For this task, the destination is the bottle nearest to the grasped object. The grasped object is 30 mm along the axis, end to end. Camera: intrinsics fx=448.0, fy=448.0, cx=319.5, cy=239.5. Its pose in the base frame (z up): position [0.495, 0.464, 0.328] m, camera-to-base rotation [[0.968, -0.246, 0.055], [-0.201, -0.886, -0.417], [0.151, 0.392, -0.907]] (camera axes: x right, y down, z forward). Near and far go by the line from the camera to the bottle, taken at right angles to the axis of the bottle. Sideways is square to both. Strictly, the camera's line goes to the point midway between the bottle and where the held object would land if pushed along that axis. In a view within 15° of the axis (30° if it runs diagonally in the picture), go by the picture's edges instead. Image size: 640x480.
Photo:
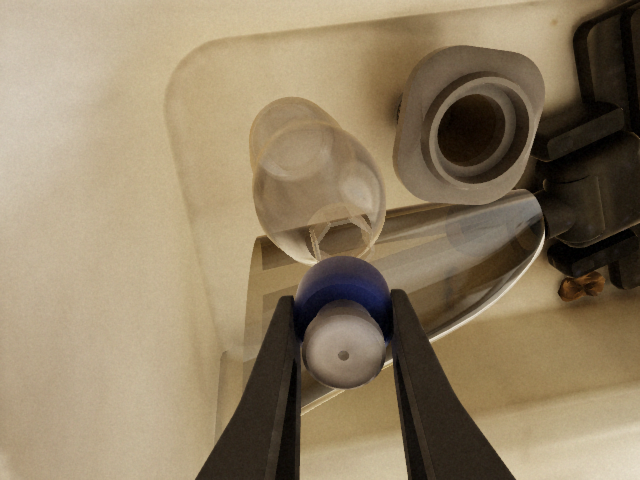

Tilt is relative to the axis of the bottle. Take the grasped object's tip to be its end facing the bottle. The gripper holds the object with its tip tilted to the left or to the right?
The tip is tilted to the right.
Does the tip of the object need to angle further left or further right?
Further left
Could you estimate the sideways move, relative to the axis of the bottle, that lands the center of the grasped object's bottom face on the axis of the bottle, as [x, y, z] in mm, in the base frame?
[6.6, 2.8, 0.0]
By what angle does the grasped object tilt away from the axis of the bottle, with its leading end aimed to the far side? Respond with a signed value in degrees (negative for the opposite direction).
12
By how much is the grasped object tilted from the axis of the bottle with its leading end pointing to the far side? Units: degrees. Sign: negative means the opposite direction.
12
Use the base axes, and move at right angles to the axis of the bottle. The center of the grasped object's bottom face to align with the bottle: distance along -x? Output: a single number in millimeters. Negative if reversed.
-7
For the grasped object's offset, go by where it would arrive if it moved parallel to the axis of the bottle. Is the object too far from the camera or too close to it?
Too far from the camera, by 2 mm.
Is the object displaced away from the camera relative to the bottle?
Yes
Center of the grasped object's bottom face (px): [342, 300]
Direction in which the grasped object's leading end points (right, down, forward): [0.04, -0.27, 0.96]
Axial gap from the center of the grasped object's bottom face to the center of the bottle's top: 26 mm
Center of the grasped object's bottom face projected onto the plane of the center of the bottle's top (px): [327, 260]
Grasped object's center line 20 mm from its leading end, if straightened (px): [359, 343]
